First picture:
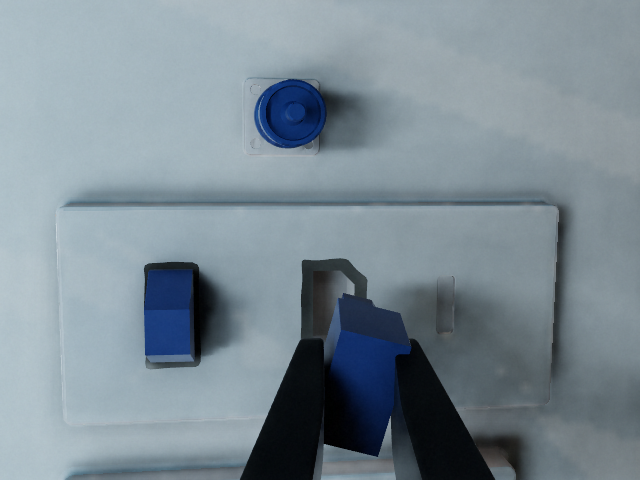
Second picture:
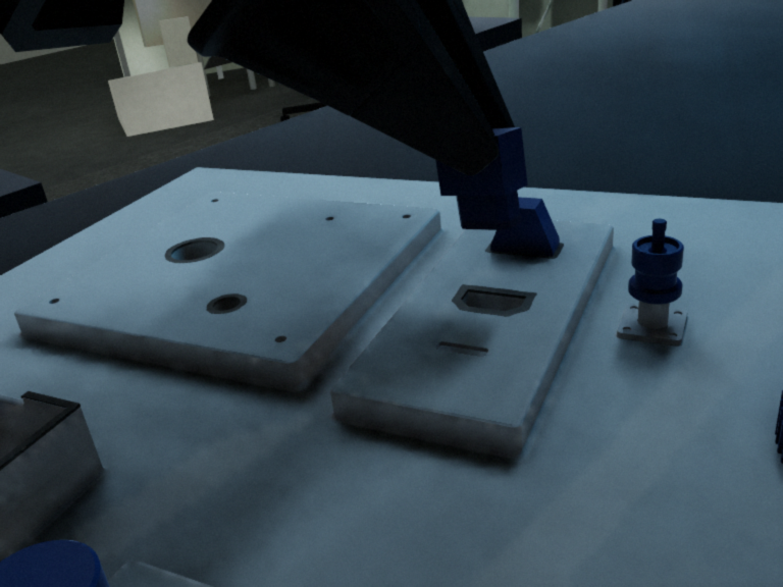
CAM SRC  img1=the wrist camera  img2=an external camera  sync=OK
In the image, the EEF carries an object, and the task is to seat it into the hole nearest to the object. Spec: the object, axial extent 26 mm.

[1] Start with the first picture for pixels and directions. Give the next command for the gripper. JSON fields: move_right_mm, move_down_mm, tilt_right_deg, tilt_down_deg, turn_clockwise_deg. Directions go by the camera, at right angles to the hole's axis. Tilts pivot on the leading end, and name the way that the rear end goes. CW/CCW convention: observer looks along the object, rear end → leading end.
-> {"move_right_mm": 0.2, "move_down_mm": 0.0, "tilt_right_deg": 8, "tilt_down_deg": -7, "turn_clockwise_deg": 0}
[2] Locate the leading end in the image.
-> (351, 335)
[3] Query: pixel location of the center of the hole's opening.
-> (333, 309)
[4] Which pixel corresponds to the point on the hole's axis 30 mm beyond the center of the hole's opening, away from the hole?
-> (357, 343)
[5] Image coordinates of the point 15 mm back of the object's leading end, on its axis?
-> (354, 366)
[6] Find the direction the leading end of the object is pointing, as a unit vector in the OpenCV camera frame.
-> [0.00, -0.26, 0.97]
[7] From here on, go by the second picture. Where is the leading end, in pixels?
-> (488, 225)
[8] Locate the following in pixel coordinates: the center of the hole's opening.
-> (491, 300)
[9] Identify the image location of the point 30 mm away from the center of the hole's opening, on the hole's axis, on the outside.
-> (487, 206)
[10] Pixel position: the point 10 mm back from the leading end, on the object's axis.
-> (484, 191)
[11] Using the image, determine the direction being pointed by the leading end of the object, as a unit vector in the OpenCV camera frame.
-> [0.16, 0.94, 0.30]
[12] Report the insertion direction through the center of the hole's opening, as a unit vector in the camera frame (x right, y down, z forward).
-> [0.10, 0.88, 0.47]
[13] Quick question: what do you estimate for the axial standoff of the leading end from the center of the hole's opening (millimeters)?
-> 24.1
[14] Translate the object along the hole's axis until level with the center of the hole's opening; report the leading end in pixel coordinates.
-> (492, 300)
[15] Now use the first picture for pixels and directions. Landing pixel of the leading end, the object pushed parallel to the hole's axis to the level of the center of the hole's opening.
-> (333, 309)
